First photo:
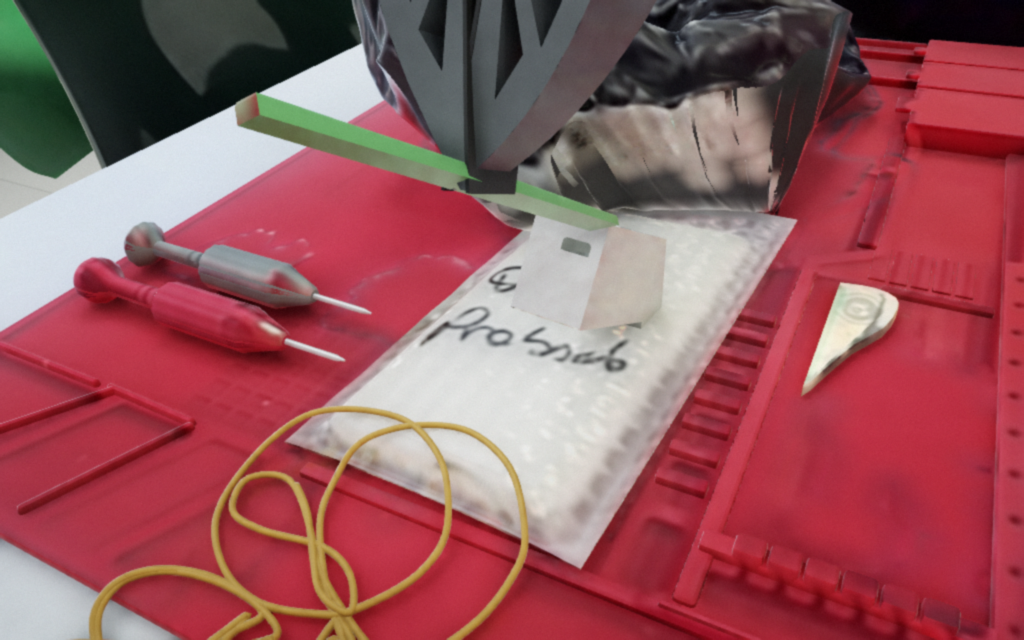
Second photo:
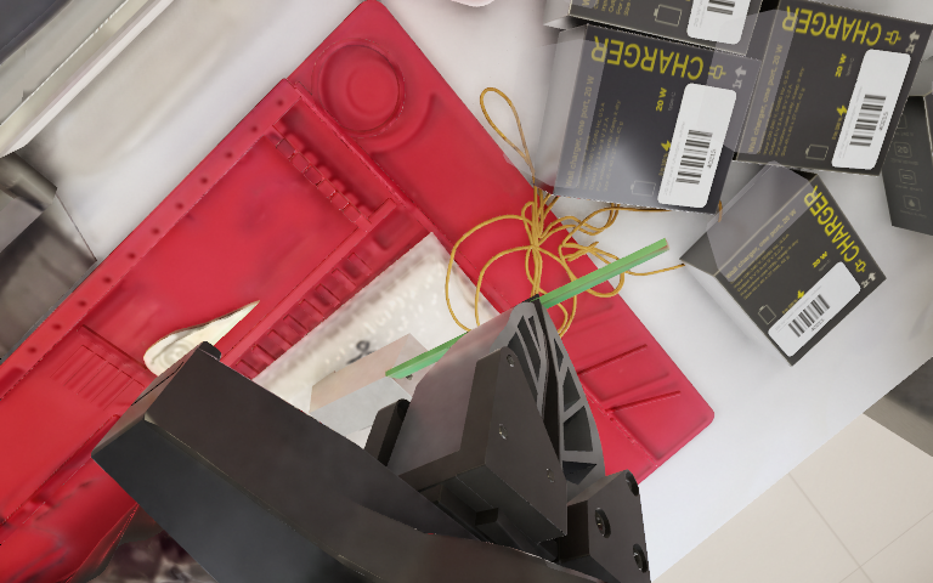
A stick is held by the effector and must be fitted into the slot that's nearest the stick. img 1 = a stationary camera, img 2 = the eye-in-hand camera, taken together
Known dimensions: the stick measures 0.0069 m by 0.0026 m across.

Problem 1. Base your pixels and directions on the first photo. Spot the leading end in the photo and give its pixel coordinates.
[605, 222]
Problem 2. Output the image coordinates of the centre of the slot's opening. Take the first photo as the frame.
[576, 246]
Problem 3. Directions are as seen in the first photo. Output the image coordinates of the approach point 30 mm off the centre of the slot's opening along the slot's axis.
[529, 239]
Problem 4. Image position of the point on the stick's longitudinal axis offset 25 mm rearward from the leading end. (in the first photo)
[572, 212]
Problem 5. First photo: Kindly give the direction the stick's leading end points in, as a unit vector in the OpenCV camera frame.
[0.39, -0.02, 0.92]
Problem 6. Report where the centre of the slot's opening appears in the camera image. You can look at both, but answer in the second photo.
[405, 373]
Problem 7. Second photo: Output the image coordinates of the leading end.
[391, 376]
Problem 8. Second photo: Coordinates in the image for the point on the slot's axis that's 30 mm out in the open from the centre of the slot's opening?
[454, 350]
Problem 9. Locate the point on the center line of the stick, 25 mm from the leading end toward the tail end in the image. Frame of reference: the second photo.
[431, 356]
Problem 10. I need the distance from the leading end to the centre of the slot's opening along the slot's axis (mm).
1.1
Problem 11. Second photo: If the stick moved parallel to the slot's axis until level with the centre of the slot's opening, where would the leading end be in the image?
[389, 376]
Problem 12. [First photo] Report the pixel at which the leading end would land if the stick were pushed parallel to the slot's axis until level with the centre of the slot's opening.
[607, 223]
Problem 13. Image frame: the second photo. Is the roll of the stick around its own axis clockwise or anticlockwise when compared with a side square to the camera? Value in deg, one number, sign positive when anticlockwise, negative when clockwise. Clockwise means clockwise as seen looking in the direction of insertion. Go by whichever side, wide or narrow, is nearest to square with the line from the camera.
-33
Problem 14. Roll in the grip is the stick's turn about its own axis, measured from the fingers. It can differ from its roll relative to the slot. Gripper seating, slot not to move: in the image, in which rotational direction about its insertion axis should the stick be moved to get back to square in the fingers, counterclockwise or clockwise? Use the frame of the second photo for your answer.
Clockwise
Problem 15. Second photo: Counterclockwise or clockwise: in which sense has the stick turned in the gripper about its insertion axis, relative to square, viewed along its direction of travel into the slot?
Counterclockwise
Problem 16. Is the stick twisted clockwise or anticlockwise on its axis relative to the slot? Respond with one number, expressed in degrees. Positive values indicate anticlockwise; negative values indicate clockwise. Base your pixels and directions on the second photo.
28
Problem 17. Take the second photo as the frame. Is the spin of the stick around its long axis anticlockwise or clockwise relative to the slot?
Anticlockwise
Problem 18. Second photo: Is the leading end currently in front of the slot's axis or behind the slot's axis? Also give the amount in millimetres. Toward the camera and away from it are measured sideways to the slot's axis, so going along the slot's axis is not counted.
9.7 mm in front
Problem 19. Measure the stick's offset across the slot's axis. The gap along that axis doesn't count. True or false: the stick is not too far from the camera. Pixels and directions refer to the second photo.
True
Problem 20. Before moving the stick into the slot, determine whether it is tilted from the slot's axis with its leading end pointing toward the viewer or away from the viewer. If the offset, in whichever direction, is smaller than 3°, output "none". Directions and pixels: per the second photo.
none
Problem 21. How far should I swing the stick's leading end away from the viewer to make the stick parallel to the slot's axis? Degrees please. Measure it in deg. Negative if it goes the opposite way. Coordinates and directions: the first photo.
-1
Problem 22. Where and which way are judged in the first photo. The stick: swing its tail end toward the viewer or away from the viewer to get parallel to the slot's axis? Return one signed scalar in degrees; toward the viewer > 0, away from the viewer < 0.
-1
